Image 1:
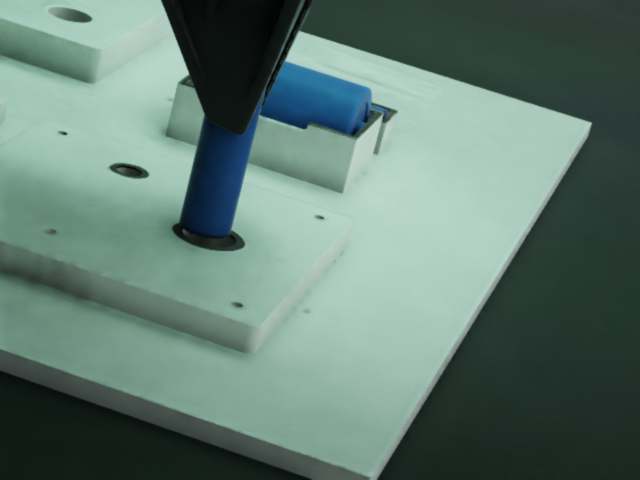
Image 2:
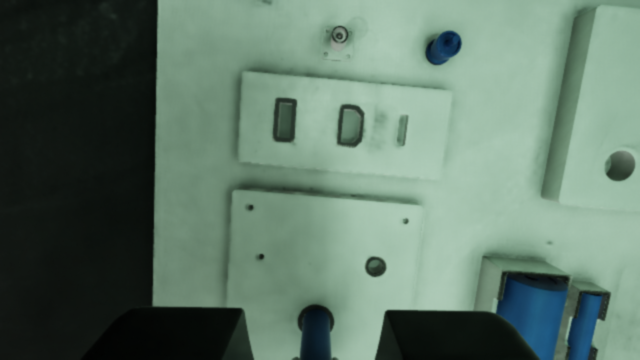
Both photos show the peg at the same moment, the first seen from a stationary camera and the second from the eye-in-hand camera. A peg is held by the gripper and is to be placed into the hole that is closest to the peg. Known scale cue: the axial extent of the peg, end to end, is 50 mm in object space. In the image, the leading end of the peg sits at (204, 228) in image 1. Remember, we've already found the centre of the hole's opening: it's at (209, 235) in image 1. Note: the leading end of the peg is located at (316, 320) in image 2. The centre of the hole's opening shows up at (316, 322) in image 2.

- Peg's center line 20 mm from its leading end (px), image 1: (219, 168)
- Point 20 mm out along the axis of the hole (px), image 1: (223, 175)
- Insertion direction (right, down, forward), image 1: [-0.24, 0.91, 0.35]
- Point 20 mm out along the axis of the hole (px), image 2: (315, 344)
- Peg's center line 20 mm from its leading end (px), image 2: (315, 343)
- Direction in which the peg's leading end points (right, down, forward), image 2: [0.00, -0.13, 0.99]
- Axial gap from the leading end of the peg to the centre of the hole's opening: 1.7 mm
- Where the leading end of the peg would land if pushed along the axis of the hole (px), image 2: (316, 319)
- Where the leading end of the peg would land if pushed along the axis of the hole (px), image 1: (203, 233)
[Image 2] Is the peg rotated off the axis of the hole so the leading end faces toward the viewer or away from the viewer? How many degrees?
0°
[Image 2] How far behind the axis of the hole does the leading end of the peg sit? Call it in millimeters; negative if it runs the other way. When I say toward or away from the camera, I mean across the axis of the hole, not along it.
-2.0
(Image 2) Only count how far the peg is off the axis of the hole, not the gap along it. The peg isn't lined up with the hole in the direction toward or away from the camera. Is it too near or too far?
Too near
